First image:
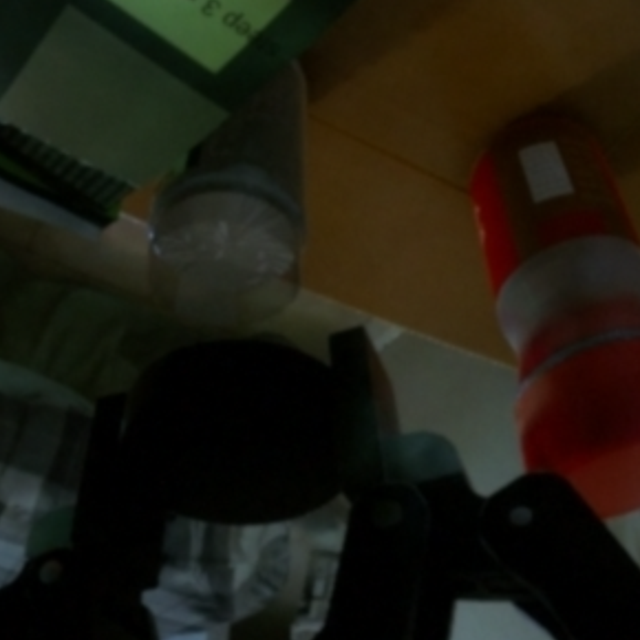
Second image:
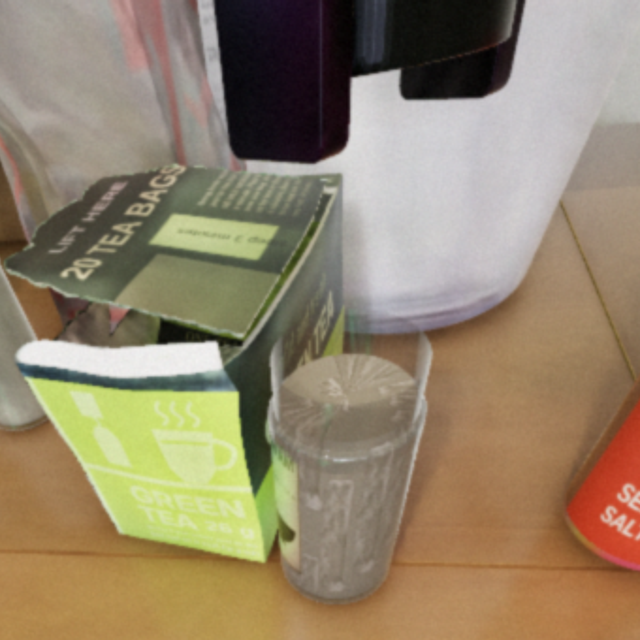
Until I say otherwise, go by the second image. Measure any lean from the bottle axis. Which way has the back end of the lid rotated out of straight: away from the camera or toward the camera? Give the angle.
Away from the camera, 8°
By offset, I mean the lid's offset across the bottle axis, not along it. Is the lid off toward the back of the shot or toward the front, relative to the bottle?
Toward the back
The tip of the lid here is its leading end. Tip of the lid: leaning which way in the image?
Right
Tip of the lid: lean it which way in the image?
Left
